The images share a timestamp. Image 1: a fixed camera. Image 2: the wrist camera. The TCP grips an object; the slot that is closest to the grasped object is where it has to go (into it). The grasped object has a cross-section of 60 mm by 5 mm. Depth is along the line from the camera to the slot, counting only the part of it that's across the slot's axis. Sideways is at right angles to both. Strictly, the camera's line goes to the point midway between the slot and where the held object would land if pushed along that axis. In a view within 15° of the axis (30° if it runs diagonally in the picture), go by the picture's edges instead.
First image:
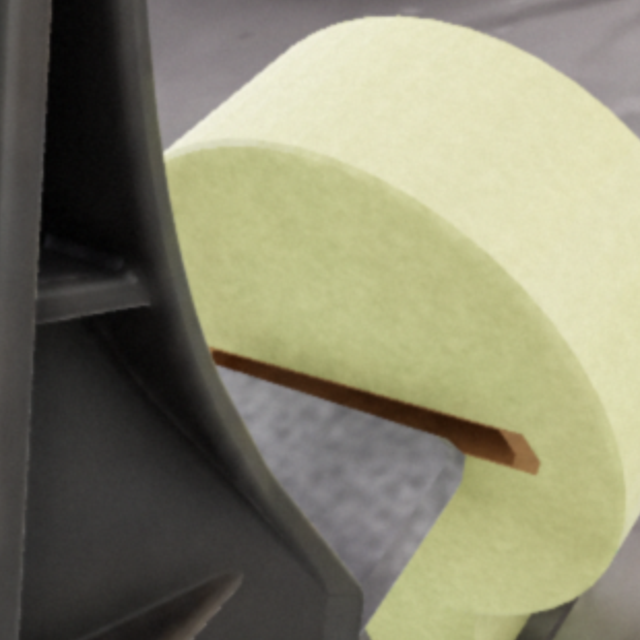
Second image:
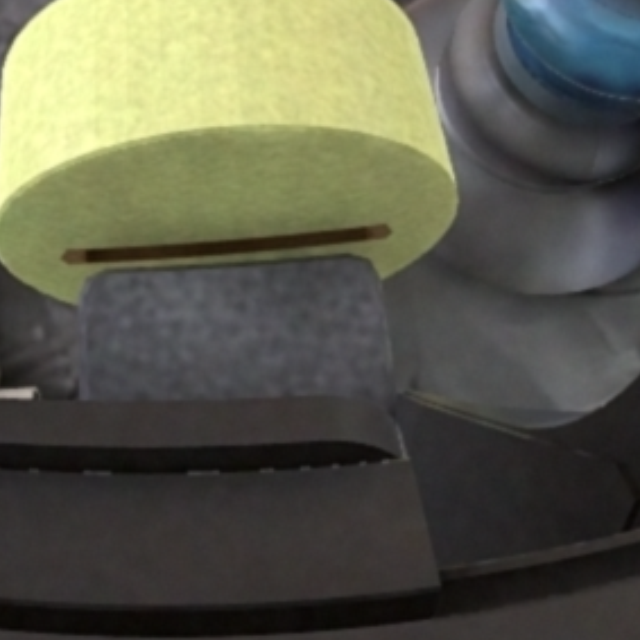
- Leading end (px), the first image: x=316, y=396
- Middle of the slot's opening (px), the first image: x=346, y=402
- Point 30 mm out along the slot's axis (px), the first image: x=234, y=531
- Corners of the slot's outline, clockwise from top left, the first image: x=195, y=344, x=511, y=433, x=518, y=468, x=207, y=375
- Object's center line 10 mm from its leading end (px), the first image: x=279, y=442
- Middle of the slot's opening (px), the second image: x=227, y=247
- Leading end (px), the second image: x=228, y=262
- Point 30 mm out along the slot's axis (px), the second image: x=240, y=384
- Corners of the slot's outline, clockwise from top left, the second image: x=77, y=250, x=376, y=225, x=372, y=239, x=83, y=262
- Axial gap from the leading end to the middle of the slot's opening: 5.9 mm
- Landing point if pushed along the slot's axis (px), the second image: x=225, y=235
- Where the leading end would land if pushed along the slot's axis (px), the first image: x=337, y=373
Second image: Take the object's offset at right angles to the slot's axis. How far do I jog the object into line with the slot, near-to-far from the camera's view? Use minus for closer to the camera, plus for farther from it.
+6.2 mm
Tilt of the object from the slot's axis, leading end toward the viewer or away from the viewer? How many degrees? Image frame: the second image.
Toward, 5°
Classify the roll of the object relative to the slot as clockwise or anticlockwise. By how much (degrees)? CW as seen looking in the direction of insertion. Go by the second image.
Clockwise, 1°
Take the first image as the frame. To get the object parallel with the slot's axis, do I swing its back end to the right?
No
